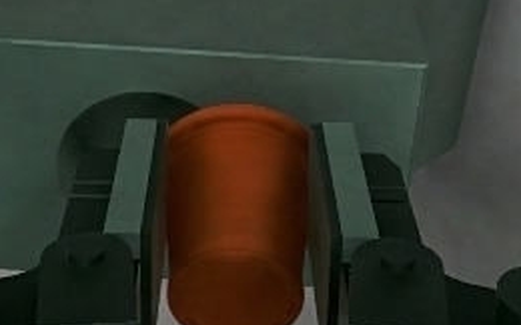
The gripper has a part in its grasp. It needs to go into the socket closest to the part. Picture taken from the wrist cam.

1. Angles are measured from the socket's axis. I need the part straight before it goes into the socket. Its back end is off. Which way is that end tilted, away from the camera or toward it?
Away from the camera.
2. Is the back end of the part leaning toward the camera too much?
No
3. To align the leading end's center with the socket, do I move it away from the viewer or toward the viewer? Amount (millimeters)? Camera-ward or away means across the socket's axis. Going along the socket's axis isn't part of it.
Away, 6 mm
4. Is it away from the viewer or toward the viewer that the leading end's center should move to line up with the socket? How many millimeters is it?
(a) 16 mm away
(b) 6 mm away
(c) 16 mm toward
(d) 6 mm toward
b
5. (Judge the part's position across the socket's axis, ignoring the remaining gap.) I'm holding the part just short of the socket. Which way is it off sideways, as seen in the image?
Right.
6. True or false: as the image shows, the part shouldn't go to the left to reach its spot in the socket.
False
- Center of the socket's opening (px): (146, 168)
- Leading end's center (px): (237, 169)
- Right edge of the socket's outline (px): (235, 174)
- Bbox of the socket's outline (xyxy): [56, 91, 236, 241]
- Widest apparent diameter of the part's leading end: 176 px
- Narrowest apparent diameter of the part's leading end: 129 px
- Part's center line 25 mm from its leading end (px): (235, 282)
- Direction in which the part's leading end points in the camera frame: [0.01, -0.54, 0.84]
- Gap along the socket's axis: 7 mm
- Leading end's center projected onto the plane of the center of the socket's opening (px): (238, 146)
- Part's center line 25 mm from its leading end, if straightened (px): (237, 264)
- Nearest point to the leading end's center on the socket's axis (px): (143, 192)
